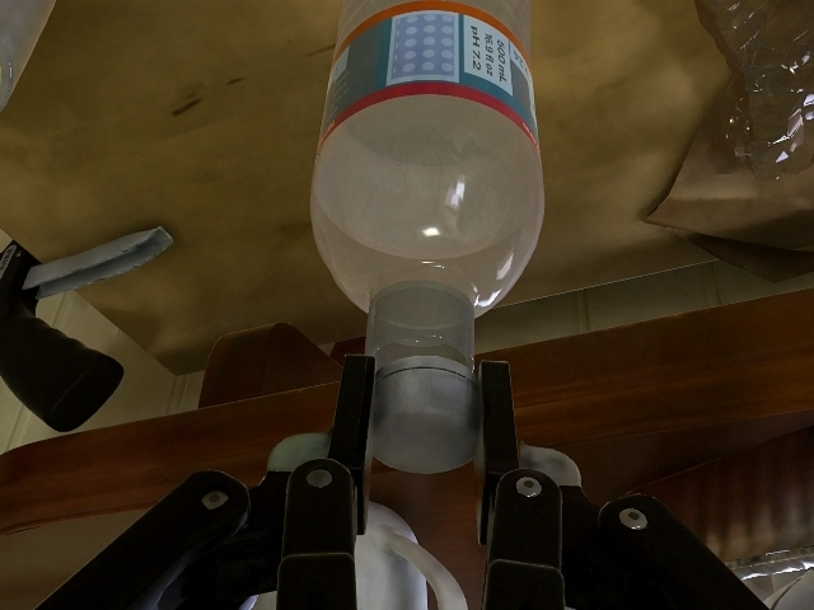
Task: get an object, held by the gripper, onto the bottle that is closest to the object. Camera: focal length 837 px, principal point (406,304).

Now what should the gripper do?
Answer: Tilt the object's rear end 6° farther from the camera, pivoting on its leading end. Shift the object 2 mm left and 3 mm closer to the camera. Then slide it straight on.
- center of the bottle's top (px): (418,366)
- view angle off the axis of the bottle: 57°
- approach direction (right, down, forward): [0.05, -0.80, 0.60]
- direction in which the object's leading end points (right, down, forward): [0.03, -0.73, 0.69]
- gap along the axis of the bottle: 5 mm
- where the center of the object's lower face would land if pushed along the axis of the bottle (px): (425,373)
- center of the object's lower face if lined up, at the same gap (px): (418,384)
